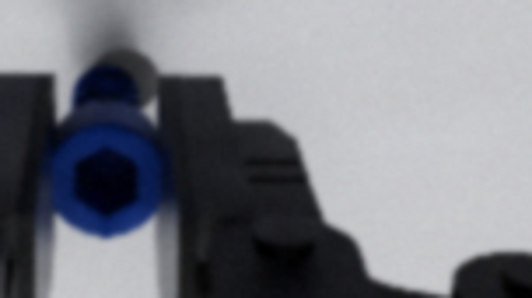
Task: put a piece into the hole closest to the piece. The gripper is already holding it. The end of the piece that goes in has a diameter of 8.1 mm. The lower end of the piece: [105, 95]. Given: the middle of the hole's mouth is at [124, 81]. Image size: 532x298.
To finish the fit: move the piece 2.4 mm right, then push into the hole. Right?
No. Swing the piece's rear end 14 degrees to the far side, pivoting on its leading end. Then make that move, and push it straight in.
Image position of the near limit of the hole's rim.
[123, 50]
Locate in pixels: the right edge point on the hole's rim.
[160, 81]
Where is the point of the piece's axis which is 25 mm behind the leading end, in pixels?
[106, 170]
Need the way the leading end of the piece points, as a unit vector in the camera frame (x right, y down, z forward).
[-0.01, -0.16, 0.99]
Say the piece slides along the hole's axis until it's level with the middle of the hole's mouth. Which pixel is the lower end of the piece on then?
[105, 81]
